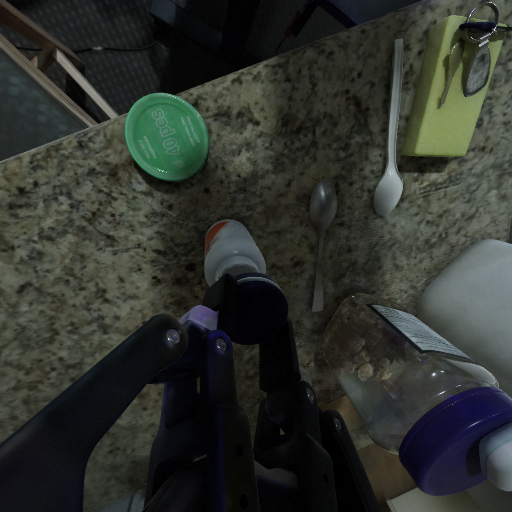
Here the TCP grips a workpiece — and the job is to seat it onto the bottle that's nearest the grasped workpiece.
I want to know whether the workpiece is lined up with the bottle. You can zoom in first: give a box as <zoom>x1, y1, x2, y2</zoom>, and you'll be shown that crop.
<zoom>190, 220, 320, 350</zoom>
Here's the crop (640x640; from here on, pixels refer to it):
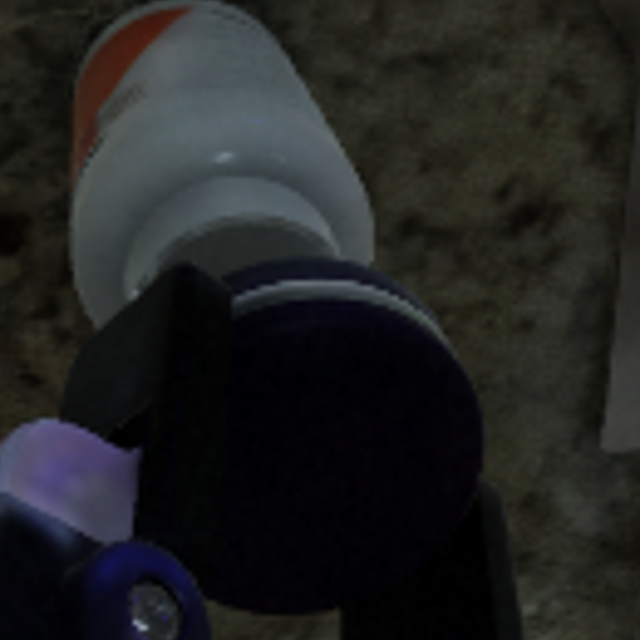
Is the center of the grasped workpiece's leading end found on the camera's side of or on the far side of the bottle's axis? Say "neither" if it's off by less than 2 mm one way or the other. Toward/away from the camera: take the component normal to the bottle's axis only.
Camera's side
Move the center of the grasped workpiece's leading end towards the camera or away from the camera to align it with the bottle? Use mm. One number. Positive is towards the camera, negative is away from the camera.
-7
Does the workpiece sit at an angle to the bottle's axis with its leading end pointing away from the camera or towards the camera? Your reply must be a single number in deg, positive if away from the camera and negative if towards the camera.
0
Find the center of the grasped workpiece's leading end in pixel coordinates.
[292, 405]
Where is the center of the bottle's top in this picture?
[244, 318]
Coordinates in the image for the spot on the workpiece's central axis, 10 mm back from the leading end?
[307, 454]
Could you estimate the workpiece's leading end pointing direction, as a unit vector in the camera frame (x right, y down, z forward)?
[-0.20, -0.38, 0.91]
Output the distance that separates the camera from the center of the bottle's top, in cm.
17.2 cm
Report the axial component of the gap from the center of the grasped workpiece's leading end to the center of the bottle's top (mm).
34 mm
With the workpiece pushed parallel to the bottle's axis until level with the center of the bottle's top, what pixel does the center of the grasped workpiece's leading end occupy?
[252, 275]
